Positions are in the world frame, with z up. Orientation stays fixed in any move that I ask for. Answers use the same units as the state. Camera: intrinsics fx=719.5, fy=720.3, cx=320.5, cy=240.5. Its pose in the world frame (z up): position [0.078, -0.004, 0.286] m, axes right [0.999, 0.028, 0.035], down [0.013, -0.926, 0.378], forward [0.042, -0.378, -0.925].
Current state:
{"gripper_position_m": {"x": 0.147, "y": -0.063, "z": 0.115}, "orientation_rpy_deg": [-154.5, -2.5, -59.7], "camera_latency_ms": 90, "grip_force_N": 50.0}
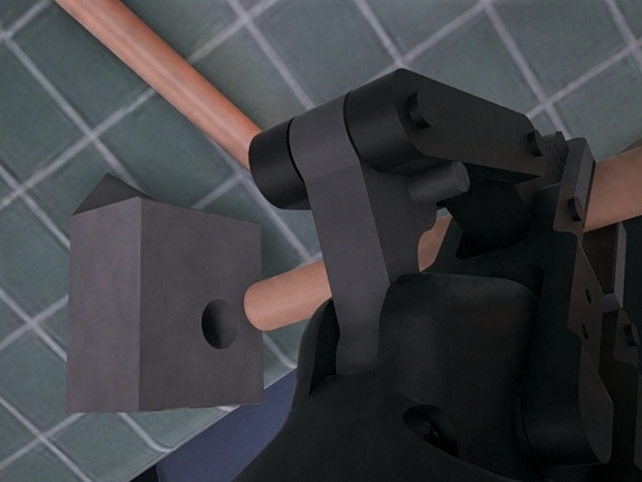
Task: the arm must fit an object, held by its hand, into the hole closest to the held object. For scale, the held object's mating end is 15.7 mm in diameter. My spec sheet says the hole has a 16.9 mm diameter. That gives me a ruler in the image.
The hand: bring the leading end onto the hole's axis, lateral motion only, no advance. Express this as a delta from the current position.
{"x": 0.001, "y": -0.003, "z": 0.001}
